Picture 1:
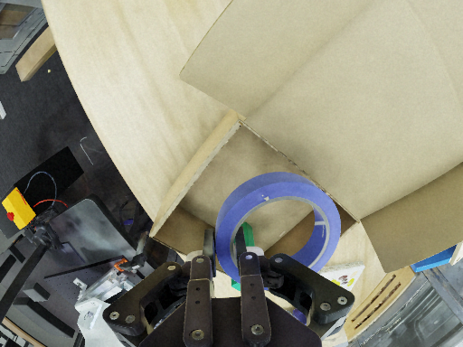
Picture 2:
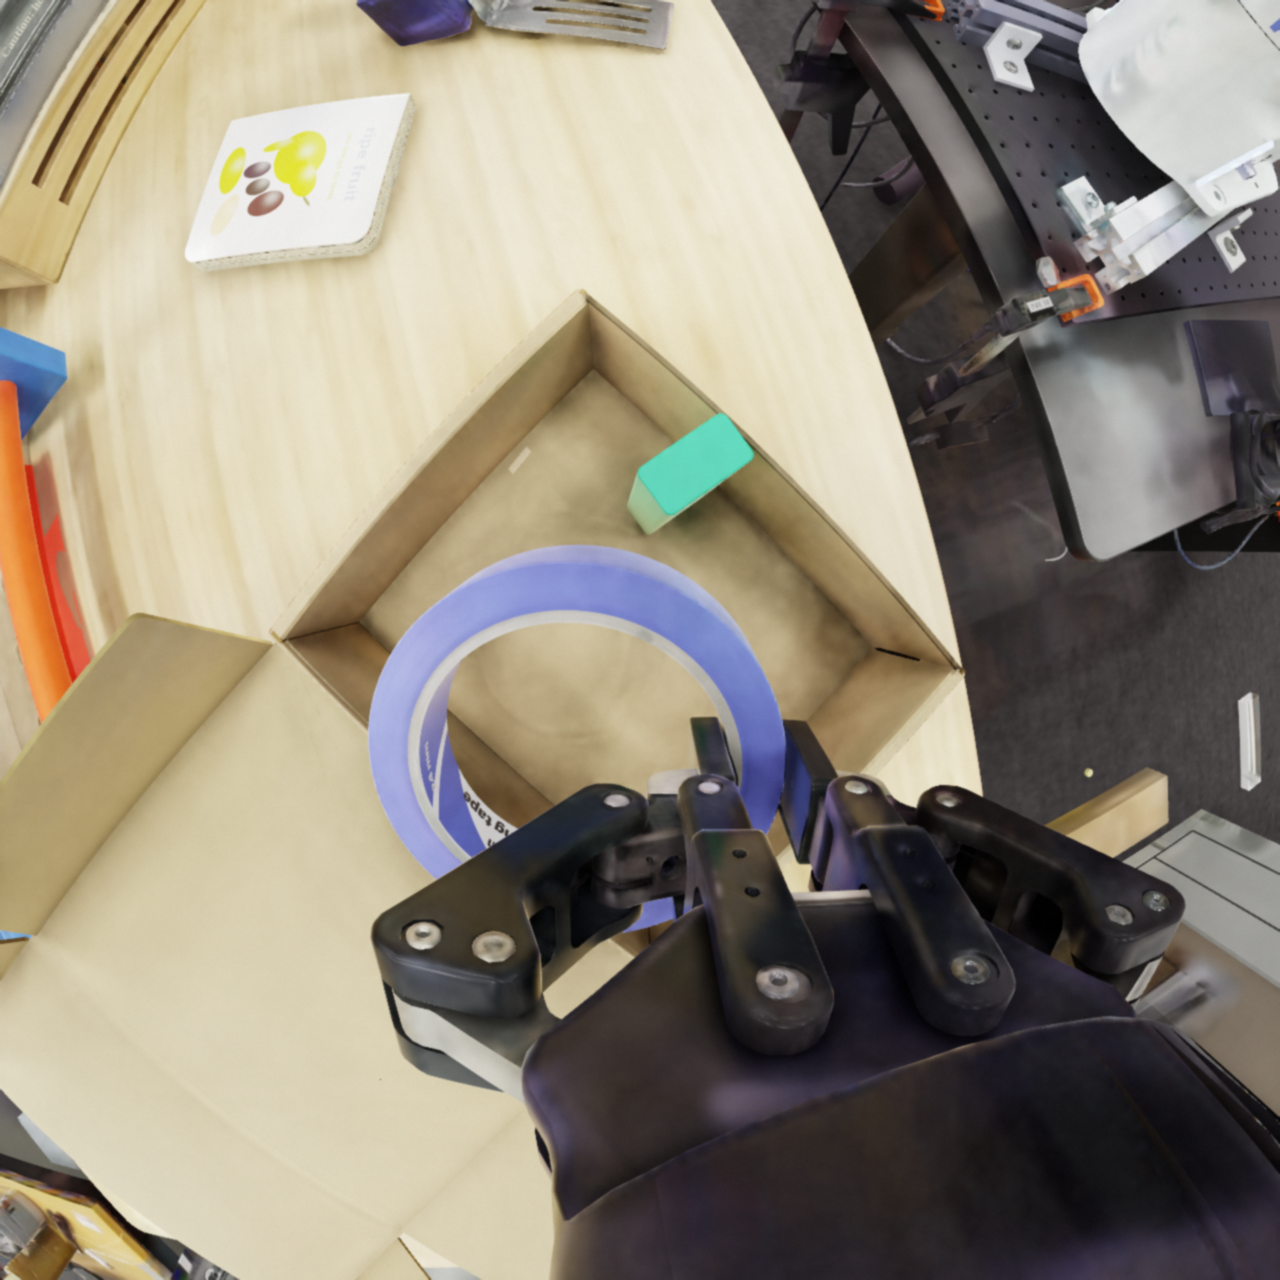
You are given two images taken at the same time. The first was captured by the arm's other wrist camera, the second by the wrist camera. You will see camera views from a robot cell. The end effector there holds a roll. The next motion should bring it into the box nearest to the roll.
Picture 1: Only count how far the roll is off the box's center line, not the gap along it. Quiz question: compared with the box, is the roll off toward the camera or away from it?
Toward it
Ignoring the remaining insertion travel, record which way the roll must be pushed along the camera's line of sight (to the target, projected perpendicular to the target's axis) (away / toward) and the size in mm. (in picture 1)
Away, 17.2 mm
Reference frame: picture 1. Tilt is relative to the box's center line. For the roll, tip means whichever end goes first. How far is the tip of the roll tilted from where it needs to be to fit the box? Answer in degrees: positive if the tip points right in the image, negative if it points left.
-4°
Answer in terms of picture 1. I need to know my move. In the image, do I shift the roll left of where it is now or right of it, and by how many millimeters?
Left of it, 14.2 mm
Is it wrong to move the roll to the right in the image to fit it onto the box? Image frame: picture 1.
Yes
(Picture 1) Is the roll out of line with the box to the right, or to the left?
right
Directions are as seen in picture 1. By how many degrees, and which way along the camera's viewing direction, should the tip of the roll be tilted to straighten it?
10° toward the camera
